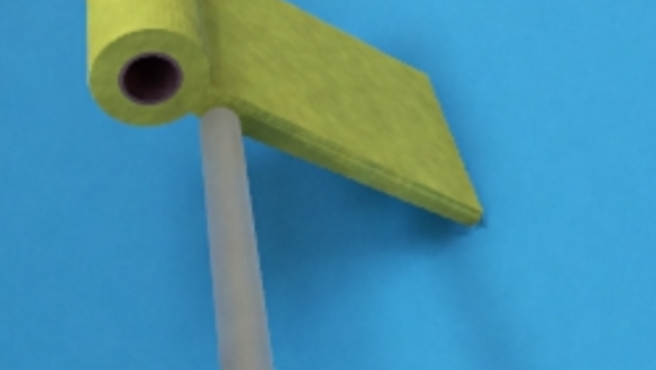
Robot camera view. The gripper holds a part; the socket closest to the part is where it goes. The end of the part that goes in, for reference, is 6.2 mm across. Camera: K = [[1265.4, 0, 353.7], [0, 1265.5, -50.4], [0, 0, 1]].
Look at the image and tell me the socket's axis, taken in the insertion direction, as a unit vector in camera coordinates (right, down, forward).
[-0.19, -0.50, 0.85]
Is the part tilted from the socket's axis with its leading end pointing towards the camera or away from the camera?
Away
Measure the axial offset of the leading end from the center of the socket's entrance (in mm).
1.4 mm
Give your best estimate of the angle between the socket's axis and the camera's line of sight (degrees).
36°
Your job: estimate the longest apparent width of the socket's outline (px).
56 px
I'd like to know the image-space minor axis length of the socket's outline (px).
45 px
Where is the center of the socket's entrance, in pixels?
(150, 78)
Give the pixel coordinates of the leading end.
(219, 123)
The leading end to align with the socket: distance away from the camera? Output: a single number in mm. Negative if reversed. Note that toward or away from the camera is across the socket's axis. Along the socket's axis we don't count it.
-8.8
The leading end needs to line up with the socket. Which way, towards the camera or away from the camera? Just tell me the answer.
Towards
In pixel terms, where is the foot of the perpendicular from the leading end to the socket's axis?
(151, 84)
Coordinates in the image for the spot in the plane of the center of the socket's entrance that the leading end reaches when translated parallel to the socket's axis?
(218, 117)
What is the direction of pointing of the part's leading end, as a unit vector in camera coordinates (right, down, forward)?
[-0.16, -0.42, 0.89]
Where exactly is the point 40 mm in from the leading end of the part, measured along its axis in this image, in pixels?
(240, 302)
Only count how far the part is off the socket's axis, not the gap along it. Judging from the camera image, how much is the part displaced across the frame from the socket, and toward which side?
9.1 mm toward the right
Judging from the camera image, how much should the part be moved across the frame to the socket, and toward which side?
9.1 mm toward the left
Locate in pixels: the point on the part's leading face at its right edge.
(239, 120)
